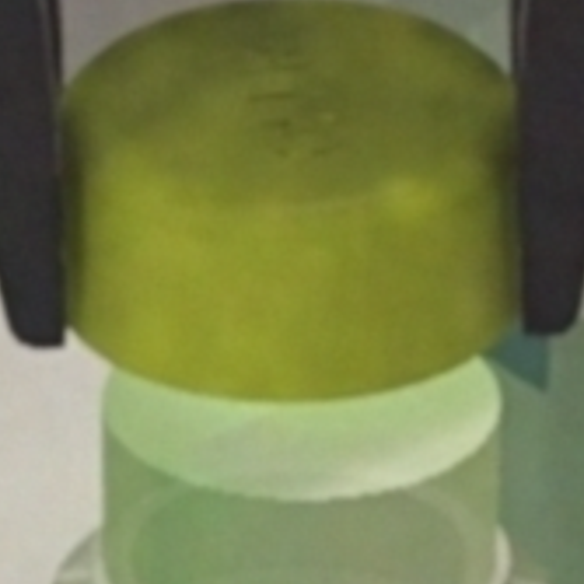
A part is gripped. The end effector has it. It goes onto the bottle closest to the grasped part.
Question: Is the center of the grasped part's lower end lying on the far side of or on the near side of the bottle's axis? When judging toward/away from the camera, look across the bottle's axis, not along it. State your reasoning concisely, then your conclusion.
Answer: Bottom at [291, 285], bottle at [300, 397]
Gap along the axis ≈ 7.2 mm
Pushed straight on, it lands at [291, 382]
Its miss has a component of 15.4 px to the far side
Scale that way ≈ 7.72 px/mm
Offset = 15.4 / 7.72 = 2.0 mm
Final answer: Far side
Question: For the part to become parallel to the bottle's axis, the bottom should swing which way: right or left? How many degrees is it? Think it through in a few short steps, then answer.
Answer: Bottom at [291, 285]
10 mm back along its center line: [289, 148]
If it were straight, that would be at [291, 147]
The difference has a component of 1.8 px left
At about 15.73 px/mm, that's 1.8 / 15.73 = 0.1 mm
Its back end leans asin(0.1 / 10) = 1° that way, so its bottom points right
Final answer: 1 degree left
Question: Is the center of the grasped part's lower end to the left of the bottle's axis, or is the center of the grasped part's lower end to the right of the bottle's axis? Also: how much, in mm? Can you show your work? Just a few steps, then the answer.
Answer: Bottom at [291, 285], bottle at [300, 397]
Gap along the axis ≈ 7.2 mm
Pushed straight on, it lands at [291, 382]
Its miss has a component of 8.3 px left
Scale that way ≈ 15.54 px/mm
Offset = 8.3 / 15.54 = 0.5 mm
Final answer: 0.5 mm left
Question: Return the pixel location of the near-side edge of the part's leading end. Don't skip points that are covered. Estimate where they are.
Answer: [291, 403]
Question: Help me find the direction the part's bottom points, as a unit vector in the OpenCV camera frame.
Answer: [0.03, 0.87, 0.49]
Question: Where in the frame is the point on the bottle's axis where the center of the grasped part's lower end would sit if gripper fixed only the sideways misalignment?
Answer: [300, 300]
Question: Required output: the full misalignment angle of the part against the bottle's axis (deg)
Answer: 1
